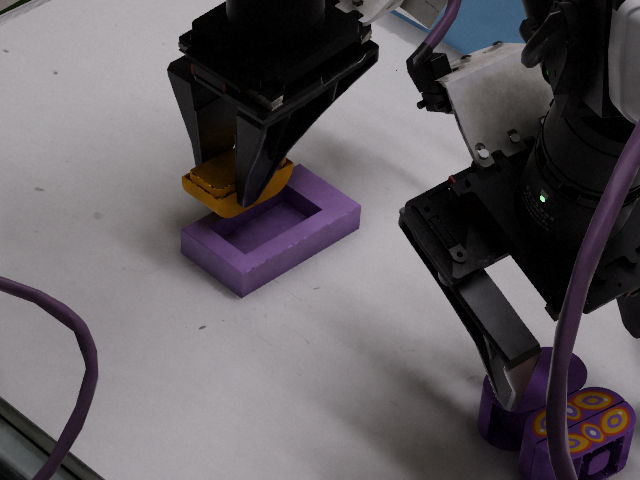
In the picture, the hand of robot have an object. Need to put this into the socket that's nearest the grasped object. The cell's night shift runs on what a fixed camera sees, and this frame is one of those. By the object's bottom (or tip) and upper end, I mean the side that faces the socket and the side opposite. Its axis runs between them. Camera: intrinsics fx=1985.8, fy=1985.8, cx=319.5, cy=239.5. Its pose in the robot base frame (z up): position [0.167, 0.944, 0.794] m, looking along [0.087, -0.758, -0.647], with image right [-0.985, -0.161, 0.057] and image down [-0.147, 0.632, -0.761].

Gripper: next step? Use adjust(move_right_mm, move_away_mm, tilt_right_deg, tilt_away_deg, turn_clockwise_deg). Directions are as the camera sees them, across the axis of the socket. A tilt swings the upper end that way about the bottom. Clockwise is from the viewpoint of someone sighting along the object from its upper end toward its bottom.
adjust(18.6, -15.3, -2, -2, 0)
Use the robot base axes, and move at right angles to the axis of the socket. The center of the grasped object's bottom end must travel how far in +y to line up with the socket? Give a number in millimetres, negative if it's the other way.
12.1
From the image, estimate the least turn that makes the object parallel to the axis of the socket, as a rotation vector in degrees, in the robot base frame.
[-3, 1, 0]
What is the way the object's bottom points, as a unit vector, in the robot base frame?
[0.02, 0.05, -1.00]
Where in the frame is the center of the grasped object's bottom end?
(236, 194)
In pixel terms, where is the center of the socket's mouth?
(265, 218)
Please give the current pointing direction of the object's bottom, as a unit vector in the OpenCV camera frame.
[-0.09, 0.79, 0.61]
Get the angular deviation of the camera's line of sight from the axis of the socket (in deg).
50°
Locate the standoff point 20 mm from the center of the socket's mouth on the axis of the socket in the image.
(267, 192)
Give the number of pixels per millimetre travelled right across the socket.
1.6
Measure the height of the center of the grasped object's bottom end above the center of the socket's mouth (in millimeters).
5.4 mm
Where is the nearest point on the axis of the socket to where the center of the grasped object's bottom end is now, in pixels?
(266, 211)
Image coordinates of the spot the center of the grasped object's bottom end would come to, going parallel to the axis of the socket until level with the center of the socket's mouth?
(236, 201)
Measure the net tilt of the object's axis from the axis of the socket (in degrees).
3°
